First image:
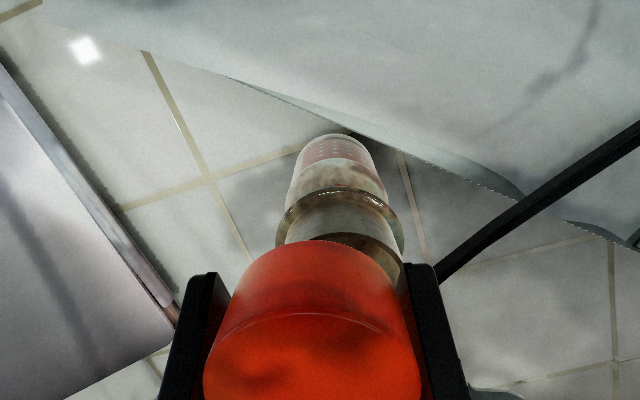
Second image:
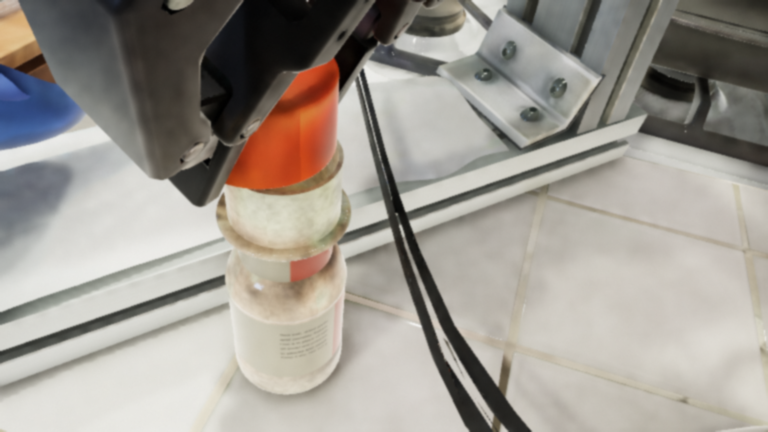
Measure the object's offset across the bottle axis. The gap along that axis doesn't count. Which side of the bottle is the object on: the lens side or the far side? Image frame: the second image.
the lens side

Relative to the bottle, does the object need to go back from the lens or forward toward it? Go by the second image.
Back from the lens, 5 mm.

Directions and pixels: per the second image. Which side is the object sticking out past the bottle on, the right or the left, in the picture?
left
